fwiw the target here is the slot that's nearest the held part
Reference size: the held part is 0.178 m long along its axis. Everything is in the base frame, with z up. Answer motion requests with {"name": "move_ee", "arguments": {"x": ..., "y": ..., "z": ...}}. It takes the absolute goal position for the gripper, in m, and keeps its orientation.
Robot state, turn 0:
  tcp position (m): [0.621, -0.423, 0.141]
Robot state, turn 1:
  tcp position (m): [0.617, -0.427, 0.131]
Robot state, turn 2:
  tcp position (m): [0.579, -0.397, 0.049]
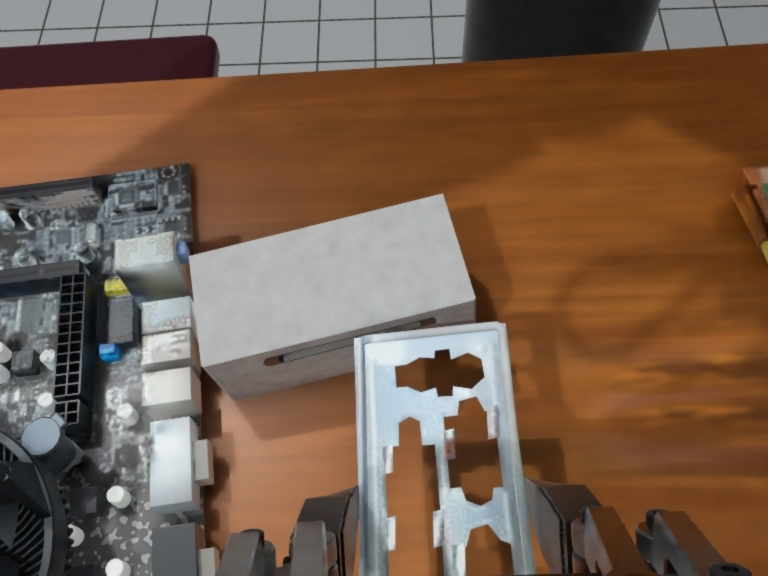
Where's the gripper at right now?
[0.579, -0.397, 0.049]
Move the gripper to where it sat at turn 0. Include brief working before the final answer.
Now at [0.579, -0.397, 0.049]
Move by [0.042, -0.026, 0.092]
x: 0.579 + 0.042 = 0.621
y: -0.397 - 0.026 = -0.423
z: 0.049 + 0.092 = 0.141
So: {"name": "move_ee", "arguments": {"x": 0.621, "y": -0.423, "z": 0.141}}
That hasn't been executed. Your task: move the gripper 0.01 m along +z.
{"name": "move_ee", "arguments": {"x": 0.579, "y": -0.397, "z": 0.059}}
